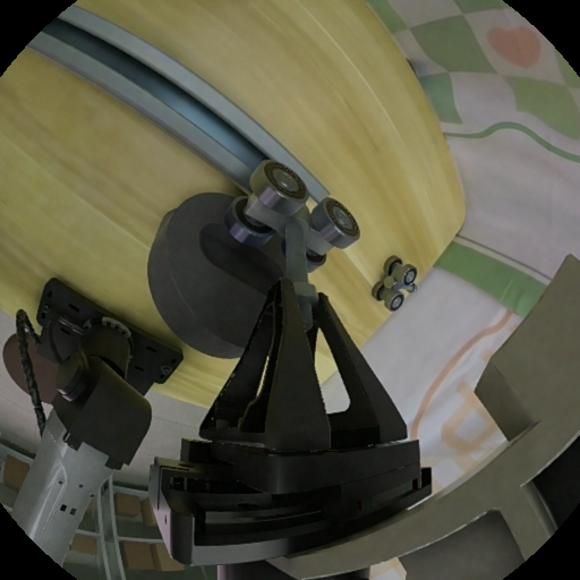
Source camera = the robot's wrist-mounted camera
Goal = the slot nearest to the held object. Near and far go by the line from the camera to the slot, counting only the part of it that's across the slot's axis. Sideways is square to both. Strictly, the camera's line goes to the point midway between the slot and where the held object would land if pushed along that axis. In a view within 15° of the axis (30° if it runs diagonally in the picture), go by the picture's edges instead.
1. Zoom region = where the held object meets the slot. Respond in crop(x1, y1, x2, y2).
crop(190, 130, 380, 320)
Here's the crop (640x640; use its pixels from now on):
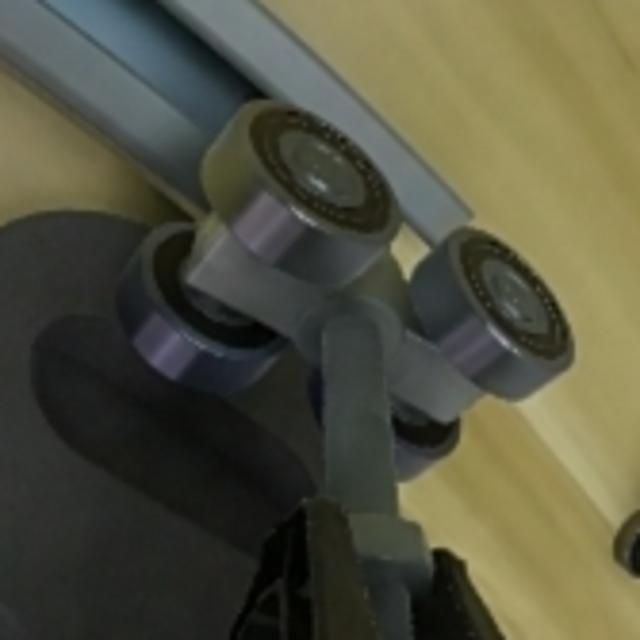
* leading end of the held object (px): (284, 371)
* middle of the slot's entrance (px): (193, 446)
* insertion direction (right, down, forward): [-0.74, 0.37, 0.57]
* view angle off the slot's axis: 50.2°
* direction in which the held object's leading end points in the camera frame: [-0.59, 0.42, 0.69]
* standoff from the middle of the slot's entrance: 20 mm
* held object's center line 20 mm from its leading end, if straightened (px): (354, 324)
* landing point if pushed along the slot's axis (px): (222, 414)
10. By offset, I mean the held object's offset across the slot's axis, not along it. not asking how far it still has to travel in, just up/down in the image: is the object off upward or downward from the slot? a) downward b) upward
b
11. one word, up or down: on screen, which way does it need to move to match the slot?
down
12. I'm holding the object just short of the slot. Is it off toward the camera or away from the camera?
It's off away from the camera.
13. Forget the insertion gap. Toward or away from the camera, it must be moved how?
Toward the camera
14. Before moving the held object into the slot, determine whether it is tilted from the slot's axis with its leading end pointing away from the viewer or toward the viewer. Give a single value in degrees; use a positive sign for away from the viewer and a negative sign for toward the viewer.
7.4
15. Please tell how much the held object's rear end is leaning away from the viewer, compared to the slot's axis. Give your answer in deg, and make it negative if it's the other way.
-7.4
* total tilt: 11.1°
